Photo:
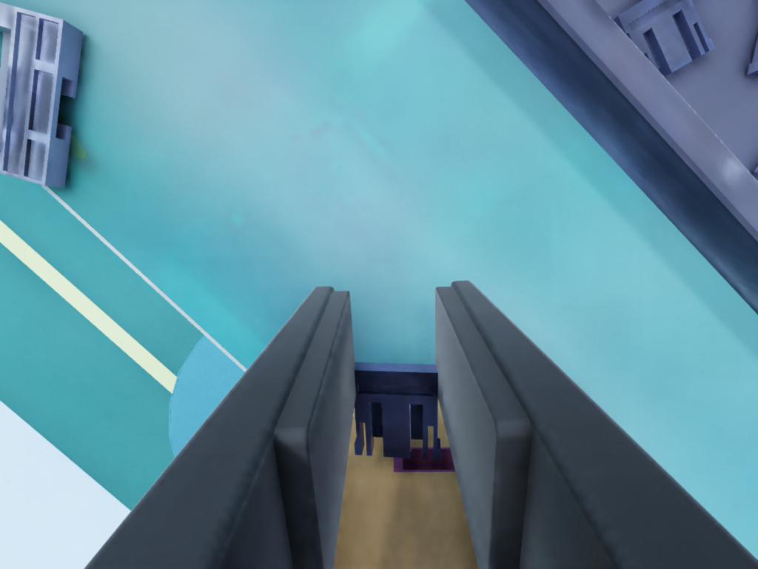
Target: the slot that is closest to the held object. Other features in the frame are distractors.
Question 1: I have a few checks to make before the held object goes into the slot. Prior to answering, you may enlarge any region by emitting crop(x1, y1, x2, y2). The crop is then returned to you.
crop(180, 169, 580, 569)
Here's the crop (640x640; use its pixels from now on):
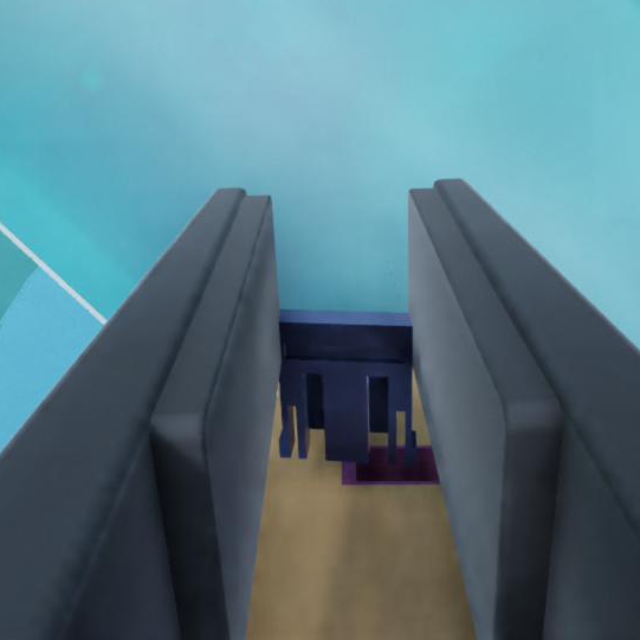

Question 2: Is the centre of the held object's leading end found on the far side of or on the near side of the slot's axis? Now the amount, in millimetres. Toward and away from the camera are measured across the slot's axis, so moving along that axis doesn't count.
Near side, 4 mm

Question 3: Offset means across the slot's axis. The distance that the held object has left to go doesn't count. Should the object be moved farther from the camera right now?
Yes

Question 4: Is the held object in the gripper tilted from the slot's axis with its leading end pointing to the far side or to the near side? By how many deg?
Far side, 7 degrees

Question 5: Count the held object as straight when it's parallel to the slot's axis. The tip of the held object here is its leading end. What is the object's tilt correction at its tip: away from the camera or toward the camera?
The tip needs 7° toward the camera.

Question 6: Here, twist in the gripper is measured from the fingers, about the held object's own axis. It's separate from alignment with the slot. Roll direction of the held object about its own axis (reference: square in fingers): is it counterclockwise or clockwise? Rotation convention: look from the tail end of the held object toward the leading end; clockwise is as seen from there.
Clockwise

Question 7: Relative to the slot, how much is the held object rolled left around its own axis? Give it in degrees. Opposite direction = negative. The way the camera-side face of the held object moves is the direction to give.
6

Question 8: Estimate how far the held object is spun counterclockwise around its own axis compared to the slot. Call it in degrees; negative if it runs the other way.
-6

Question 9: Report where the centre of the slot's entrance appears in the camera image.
[434, 463]

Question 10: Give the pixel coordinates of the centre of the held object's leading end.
[348, 452]

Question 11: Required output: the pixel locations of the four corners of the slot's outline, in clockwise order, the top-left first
[355, 448], [506, 447], [521, 480], [356, 481]

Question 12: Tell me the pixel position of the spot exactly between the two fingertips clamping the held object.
[342, 272]

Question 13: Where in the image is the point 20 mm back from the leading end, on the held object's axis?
[344, 321]

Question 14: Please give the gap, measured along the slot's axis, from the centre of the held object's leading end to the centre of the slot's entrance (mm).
4 mm

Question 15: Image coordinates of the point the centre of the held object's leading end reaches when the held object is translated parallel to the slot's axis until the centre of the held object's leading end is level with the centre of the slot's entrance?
[348, 480]

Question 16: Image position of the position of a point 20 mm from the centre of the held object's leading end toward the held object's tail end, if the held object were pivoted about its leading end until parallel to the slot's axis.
[344, 313]
